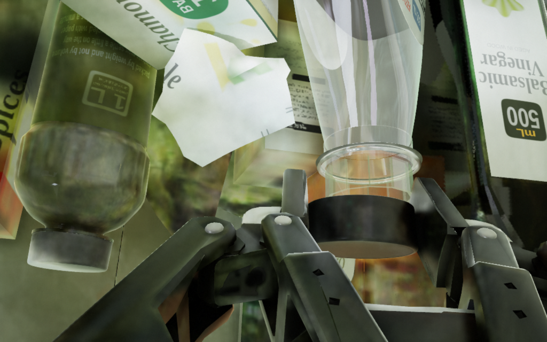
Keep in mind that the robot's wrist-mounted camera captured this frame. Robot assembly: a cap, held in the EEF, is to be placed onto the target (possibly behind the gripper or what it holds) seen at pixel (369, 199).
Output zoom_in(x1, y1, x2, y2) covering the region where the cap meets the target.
zoom_in(240, 90, 480, 330)
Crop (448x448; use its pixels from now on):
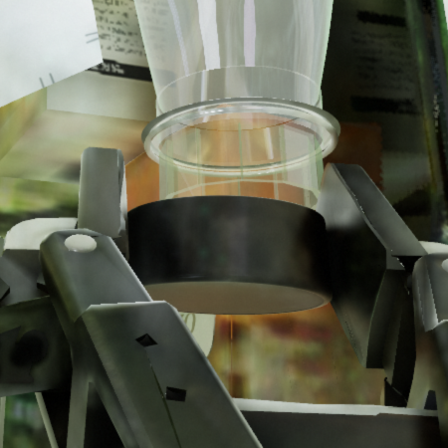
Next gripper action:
Move the cap 4.0 mm right and 10.8 mm away from the camera. Then guide it straight on.
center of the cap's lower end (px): (221, 220)
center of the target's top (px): (241, 205)
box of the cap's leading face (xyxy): [121, 193, 325, 242]
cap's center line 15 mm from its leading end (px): (222, 299)
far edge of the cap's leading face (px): (222, 242)
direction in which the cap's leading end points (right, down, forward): [0.04, -0.95, 0.31]
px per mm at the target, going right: 5.0
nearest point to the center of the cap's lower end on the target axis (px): (242, 234)
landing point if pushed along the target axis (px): (220, 189)
